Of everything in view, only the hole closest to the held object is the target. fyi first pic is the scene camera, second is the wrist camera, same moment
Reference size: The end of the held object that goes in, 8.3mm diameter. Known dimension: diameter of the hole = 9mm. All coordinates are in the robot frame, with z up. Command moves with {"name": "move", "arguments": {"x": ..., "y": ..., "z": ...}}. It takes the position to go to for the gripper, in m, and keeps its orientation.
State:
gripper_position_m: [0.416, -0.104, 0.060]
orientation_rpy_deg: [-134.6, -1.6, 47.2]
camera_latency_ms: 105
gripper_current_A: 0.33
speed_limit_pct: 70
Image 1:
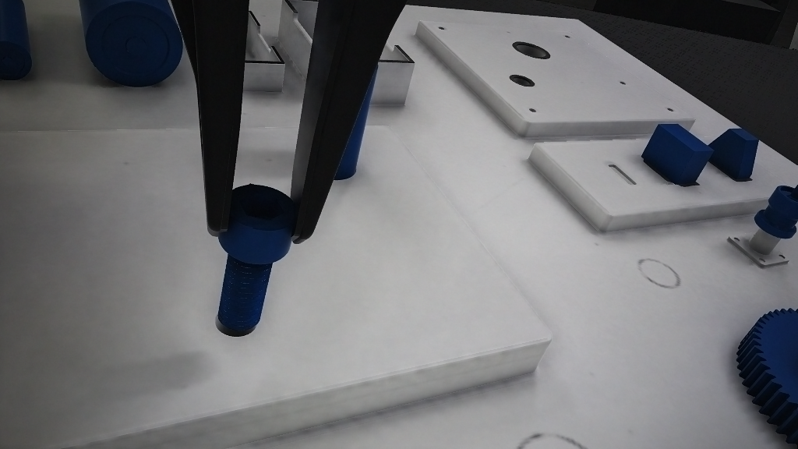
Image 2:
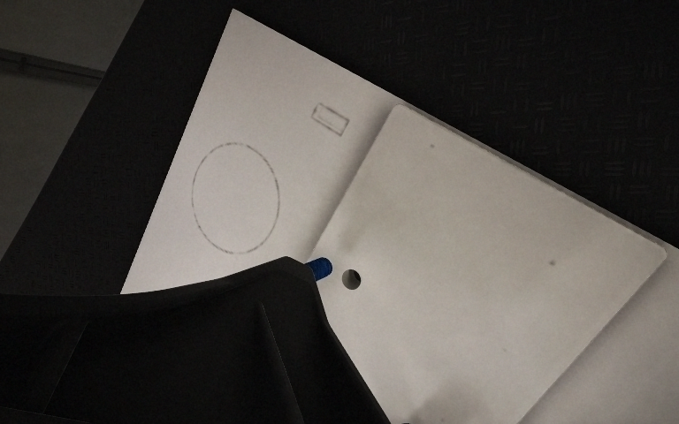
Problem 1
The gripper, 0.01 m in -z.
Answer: {"name": "move", "arguments": {"x": 0.416, "y": -0.104, "z": 0.050}}
